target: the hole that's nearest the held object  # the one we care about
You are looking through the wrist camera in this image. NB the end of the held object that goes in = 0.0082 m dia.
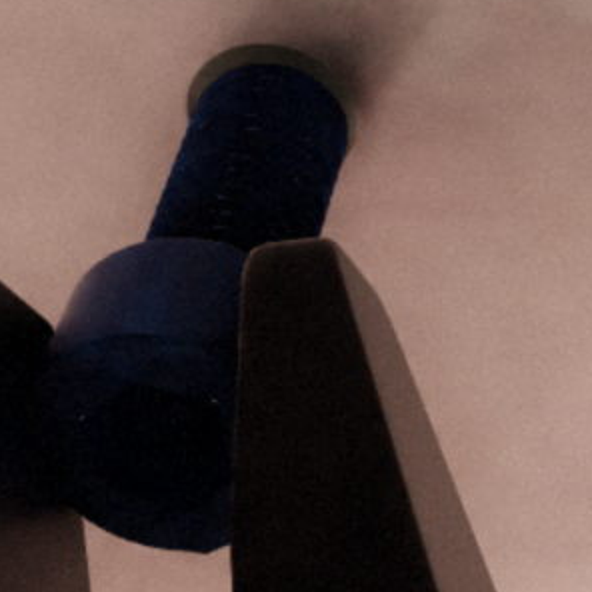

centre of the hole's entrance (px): (271, 116)
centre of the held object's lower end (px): (272, 124)
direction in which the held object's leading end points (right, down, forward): [0.22, -0.59, 0.77]
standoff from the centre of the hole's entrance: 0.0009 m
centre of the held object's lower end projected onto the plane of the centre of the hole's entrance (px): (275, 115)
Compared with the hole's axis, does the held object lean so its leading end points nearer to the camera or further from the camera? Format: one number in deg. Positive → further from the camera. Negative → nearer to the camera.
4.7
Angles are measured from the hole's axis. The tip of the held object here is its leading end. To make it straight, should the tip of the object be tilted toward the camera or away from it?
The tip should be tilted 4.7° toward the camera.
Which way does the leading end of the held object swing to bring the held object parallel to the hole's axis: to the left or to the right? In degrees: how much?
left, 1.3 degrees
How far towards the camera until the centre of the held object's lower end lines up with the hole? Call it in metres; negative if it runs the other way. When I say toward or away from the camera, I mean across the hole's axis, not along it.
-0.0002
